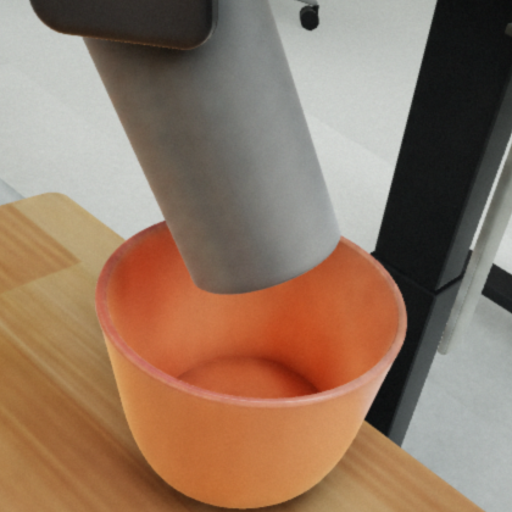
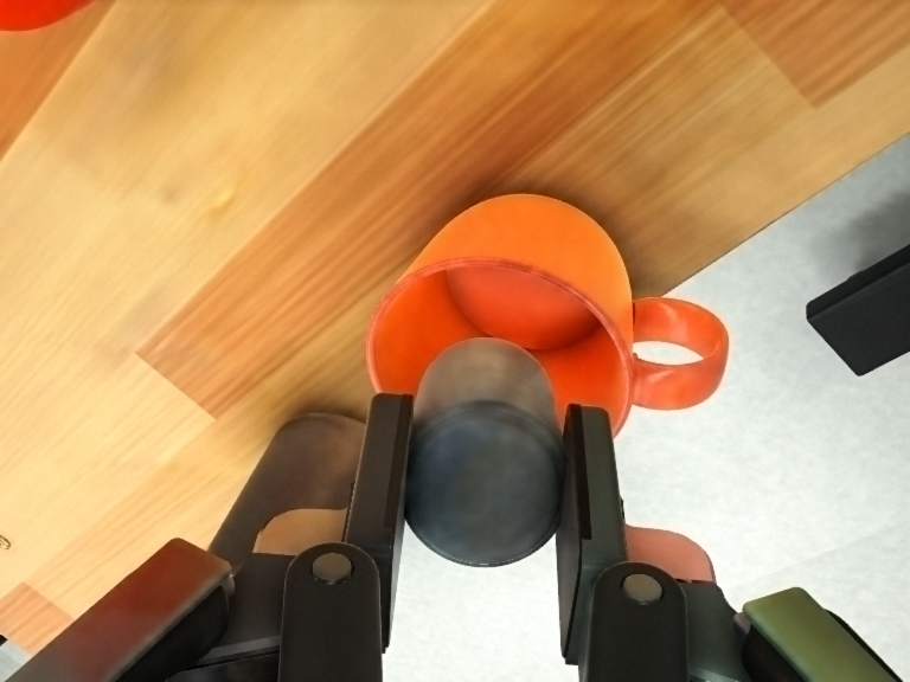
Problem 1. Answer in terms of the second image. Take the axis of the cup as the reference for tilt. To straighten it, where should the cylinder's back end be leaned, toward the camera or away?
It should be leaned away from the camera.
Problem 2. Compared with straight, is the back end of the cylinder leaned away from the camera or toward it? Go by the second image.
Toward the camera
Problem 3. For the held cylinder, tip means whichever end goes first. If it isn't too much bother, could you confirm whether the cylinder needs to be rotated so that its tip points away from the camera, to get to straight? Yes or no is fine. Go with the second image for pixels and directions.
No
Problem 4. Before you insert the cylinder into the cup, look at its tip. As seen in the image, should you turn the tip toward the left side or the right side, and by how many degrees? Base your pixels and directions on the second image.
The right side, 5 degrees
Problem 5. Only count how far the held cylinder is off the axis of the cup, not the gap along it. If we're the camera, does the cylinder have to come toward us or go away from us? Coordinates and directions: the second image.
toward us
